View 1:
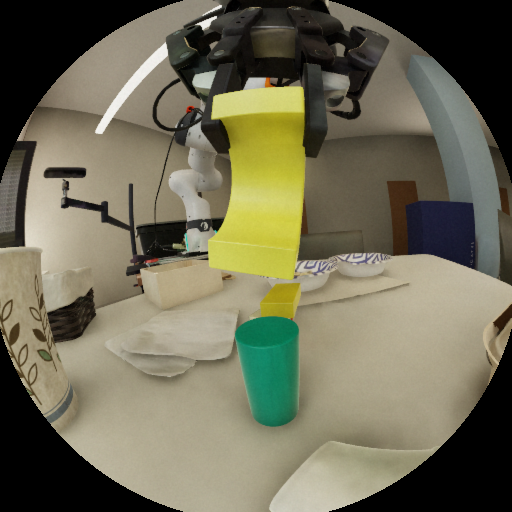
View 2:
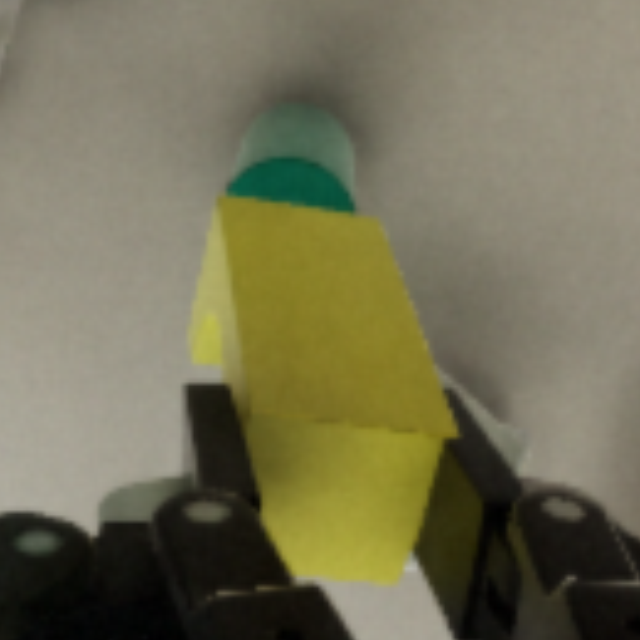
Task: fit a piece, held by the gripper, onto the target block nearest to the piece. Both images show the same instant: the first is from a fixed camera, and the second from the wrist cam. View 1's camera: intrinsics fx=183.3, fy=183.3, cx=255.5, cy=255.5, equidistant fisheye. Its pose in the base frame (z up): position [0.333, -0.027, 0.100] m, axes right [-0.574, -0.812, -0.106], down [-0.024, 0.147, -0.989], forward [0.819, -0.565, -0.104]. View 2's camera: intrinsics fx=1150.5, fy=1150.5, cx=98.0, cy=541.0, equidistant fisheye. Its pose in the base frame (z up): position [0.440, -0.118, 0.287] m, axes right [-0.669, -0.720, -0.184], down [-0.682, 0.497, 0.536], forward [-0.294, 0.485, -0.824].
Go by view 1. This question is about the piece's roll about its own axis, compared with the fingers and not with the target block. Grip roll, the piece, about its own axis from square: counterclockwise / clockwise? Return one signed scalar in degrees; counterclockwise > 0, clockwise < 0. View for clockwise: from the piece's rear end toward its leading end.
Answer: -7.4
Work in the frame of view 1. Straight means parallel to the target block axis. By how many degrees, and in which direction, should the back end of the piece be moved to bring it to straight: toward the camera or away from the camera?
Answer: 12.8°, away from the camera
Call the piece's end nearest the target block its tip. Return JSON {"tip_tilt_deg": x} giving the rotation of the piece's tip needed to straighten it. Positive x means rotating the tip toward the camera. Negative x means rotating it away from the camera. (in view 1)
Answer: {"tip_tilt_deg": 12.8}
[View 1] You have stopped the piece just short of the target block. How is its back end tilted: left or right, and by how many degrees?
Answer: Right, 8.2°
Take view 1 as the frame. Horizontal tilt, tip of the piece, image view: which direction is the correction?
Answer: Right
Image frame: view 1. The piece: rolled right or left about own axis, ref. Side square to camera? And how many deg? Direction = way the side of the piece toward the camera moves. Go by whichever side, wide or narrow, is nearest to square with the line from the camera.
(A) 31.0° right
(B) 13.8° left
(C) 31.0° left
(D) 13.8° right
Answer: B
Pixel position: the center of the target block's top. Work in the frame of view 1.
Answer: [266, 329]
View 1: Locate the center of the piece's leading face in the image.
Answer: [259, 260]
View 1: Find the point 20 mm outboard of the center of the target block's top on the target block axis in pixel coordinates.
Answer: [262, 285]
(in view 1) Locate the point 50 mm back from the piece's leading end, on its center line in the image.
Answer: [264, 131]
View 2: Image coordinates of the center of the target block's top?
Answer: [287, 224]
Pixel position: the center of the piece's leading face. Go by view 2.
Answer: [281, 275]
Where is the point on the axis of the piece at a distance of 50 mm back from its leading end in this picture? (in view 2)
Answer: [320, 456]
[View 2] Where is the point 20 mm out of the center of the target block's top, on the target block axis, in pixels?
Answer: [283, 255]
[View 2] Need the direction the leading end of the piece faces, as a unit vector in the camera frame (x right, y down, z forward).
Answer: [0.01, -0.70, 0.71]
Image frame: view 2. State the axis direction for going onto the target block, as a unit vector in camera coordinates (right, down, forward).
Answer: [0.18, -0.54, 0.82]
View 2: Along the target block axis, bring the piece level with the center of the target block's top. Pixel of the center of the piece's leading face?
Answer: [287, 225]
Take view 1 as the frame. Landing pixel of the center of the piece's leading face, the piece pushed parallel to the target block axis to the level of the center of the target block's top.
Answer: [266, 329]
